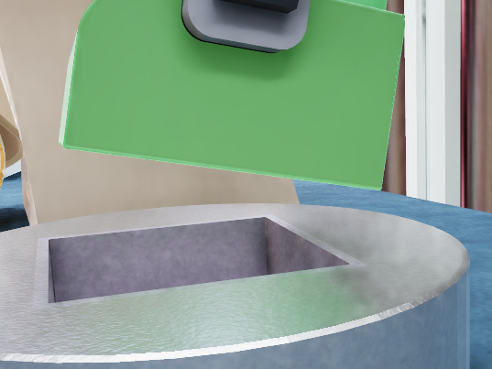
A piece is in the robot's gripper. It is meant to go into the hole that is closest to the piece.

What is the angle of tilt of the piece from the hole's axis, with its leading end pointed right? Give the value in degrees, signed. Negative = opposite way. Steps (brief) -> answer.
Leading end at (200, 164)
20 mm back along its center line: (211, 78)
If it were straight, that would be at (194, 76)
The difference has a component of 17.0 px right
At about 4.39 px/mm, that's 17.0 / 4.39 = 3.9 mm
Its top leans asin(3.9 / 20) = 11° that way, so its leading end points left
So: -11
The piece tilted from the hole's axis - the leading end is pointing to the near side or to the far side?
Near side
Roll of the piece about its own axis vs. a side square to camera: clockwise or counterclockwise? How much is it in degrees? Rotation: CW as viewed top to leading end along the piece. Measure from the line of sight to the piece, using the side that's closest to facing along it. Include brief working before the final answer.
Across its leading end, its midline runs from (59, 145) to (324, 180)
Square to the camera, that would run from (62, 145) to (331, 182)
So it's rolled about 12° counterclockwise
So: 12 degrees counterclockwise
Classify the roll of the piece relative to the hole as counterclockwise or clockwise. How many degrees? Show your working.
Across its leading end, its midline runs from (59, 145) to (324, 180)
Matched to the hole, that would run from (59, 145) to (324, 180)
So it's rolled about 0°
So: 0 degrees
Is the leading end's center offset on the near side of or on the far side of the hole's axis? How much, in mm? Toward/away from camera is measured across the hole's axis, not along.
10.3 mm to the near side
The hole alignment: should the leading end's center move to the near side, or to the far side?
Far side
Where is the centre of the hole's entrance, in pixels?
(181, 250)
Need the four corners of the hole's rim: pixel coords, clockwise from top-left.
(48, 239), (265, 216), (350, 264), (47, 303)
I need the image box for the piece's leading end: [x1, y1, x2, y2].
[58, 143, 382, 190]
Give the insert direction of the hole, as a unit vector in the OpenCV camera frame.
[0.04, 0.99, 0.16]
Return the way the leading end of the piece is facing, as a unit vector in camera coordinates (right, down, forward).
[-0.14, 0.99, 0.05]
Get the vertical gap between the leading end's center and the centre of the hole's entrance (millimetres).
22.4
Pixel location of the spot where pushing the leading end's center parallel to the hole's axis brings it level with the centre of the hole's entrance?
(206, 258)
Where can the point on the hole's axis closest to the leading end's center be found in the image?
(175, 161)
